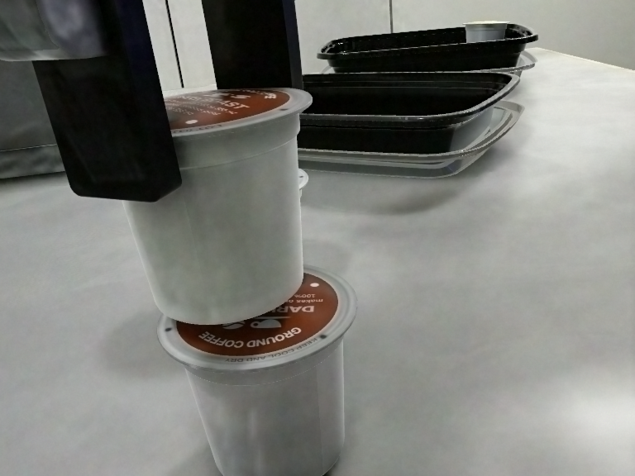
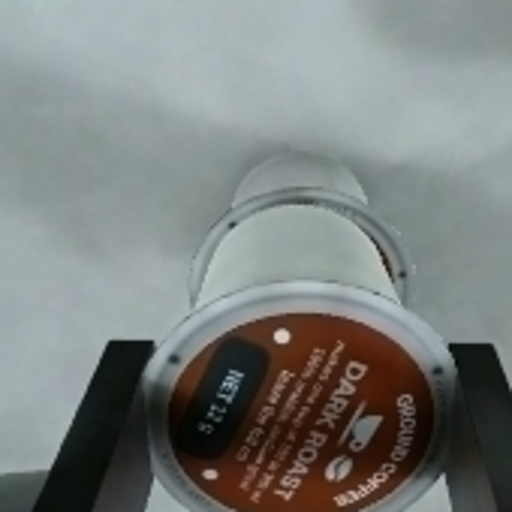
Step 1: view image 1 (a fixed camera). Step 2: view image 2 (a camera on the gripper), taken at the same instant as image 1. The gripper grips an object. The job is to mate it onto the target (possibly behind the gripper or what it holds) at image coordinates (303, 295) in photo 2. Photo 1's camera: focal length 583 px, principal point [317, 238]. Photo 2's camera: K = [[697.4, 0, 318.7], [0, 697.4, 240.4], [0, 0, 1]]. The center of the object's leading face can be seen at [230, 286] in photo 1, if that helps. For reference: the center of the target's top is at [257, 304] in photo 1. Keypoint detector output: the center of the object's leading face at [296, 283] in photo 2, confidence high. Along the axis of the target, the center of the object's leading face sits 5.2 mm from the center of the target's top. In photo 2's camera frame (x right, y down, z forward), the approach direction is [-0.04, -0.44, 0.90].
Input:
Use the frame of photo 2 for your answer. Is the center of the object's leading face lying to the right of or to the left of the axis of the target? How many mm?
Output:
1.4 mm left
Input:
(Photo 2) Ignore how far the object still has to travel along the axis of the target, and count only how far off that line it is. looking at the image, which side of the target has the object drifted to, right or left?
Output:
left
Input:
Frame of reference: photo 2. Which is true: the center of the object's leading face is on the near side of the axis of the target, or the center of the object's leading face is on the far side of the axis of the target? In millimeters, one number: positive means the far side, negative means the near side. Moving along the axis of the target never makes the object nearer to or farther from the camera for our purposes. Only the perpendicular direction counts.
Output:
-6.0
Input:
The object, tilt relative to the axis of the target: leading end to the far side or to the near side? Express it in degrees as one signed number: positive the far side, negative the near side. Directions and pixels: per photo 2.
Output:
0.4
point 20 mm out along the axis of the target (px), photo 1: [245, 232]
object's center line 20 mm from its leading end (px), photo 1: [217, 212]
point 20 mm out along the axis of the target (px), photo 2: [305, 347]
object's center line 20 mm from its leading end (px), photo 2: [298, 336]
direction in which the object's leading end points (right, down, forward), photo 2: [-0.05, -0.43, 0.90]
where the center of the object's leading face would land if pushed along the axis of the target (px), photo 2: [296, 271]
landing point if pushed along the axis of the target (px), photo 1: [233, 304]
